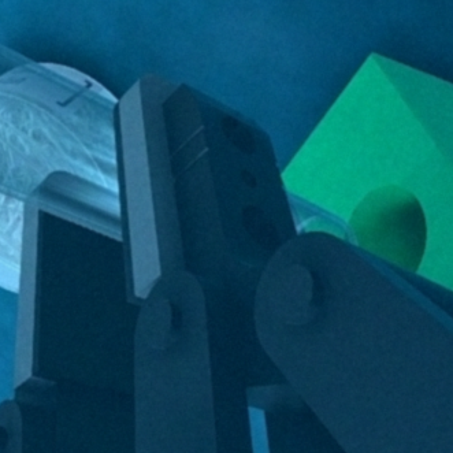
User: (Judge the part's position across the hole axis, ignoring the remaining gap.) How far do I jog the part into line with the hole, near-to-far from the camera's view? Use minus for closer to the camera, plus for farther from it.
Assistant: -11 mm
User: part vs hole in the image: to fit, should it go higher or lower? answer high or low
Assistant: high
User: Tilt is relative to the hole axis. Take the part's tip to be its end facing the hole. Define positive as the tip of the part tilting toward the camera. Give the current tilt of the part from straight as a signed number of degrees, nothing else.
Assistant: -7
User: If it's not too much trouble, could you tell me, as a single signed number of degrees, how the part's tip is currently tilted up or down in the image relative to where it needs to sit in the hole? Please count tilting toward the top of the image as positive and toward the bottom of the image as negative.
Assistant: -8°
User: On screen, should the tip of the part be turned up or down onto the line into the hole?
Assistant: up
